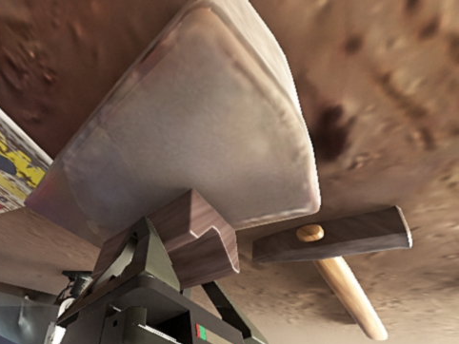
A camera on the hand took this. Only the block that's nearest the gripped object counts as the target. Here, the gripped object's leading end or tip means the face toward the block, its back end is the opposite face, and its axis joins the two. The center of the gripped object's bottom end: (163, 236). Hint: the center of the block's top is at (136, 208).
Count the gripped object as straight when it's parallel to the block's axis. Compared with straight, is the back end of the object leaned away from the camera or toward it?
Toward the camera
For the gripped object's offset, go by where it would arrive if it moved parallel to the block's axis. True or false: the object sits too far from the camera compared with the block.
True
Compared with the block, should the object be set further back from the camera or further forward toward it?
Further forward
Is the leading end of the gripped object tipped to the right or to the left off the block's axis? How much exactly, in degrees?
5° left
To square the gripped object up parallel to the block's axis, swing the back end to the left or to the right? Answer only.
left
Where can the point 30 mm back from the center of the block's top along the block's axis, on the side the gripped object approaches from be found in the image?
(123, 239)
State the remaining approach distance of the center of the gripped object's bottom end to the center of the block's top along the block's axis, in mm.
11.5 mm
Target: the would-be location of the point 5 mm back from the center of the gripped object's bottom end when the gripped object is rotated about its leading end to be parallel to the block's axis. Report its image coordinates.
(161, 241)
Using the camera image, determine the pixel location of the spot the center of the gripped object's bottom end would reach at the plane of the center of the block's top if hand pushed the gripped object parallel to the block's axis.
(166, 224)
